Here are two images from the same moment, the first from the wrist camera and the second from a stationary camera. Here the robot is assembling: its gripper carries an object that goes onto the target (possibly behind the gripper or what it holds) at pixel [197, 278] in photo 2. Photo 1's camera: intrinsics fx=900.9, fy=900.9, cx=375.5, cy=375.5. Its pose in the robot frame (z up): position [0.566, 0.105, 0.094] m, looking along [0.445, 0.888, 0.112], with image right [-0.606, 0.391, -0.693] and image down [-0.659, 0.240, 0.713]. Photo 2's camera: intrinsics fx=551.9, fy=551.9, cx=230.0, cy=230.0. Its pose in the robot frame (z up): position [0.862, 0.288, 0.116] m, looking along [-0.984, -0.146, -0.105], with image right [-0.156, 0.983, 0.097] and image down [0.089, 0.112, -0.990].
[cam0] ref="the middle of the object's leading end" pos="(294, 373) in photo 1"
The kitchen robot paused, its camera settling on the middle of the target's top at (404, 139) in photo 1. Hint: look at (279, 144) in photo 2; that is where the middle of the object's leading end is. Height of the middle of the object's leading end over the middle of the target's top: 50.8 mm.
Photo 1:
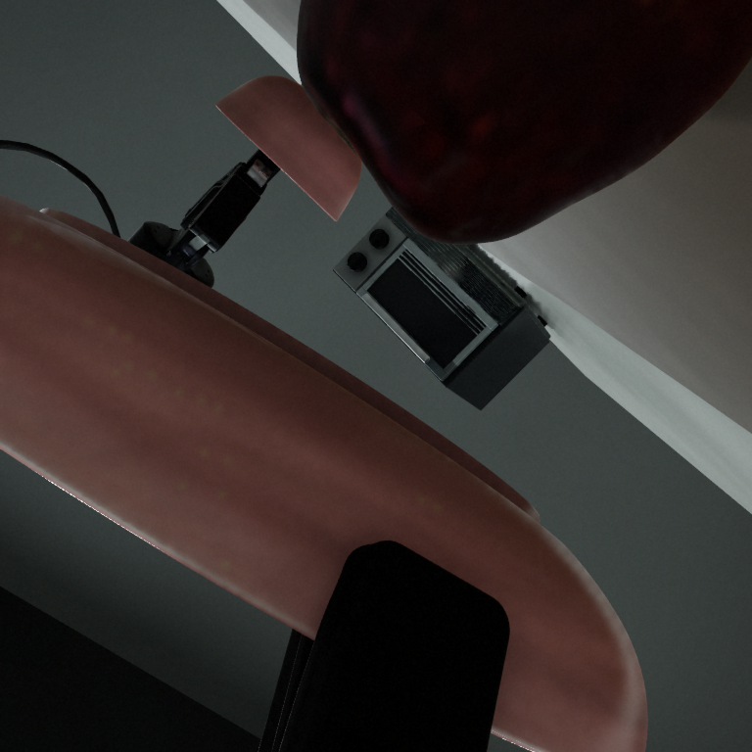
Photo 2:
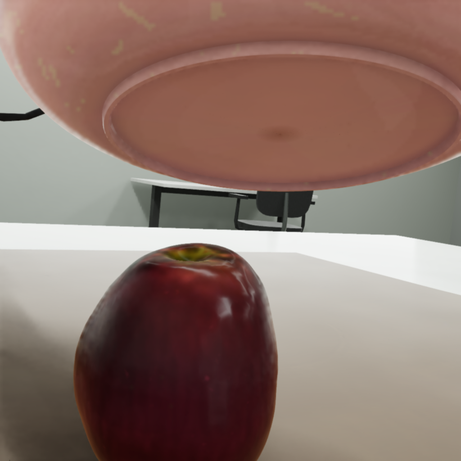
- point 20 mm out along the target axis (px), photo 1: (332, 215)
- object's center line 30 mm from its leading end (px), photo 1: (220, 491)
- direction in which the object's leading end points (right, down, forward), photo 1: [0.52, -0.84, 0.12]
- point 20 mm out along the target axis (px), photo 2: (202, 223)
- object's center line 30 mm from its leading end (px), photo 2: (280, 66)
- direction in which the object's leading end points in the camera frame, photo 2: [-0.03, 0.98, -0.21]
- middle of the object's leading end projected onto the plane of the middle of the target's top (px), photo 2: (264, 285)
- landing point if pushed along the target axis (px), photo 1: (457, 203)
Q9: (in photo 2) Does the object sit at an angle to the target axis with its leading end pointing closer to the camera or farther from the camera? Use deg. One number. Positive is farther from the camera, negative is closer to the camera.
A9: -18
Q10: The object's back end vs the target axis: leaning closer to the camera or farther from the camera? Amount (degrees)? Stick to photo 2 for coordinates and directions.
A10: farther, 18°
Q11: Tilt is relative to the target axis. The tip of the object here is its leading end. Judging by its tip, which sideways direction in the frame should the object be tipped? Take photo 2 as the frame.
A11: Left
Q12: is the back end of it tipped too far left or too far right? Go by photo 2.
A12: left
